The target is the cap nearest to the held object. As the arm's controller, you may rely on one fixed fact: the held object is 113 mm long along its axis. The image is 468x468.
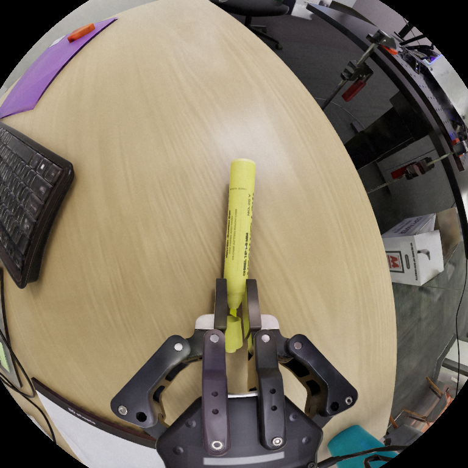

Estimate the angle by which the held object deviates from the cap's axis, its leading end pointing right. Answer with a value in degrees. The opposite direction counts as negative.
-3
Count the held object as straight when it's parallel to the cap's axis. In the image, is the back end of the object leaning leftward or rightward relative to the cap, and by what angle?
Rightward, 3°
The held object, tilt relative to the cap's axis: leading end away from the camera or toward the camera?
Away
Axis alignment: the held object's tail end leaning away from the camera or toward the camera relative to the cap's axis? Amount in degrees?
6° toward
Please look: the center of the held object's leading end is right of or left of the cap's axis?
Right
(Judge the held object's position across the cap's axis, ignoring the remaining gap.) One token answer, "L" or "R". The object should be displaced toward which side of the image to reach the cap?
L
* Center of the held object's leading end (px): (234, 316)
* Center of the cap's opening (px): (230, 318)
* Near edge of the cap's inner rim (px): (230, 322)
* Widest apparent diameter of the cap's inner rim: 17 px
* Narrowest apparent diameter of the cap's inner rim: 6 px
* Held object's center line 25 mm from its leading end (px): (236, 285)
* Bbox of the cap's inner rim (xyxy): [222, 316, 239, 322]
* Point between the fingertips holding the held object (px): (234, 287)
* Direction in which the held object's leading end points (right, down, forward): [-0.07, 1.00, 0.02]
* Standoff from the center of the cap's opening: 2 mm
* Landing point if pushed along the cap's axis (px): (234, 319)
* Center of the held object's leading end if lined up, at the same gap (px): (230, 316)
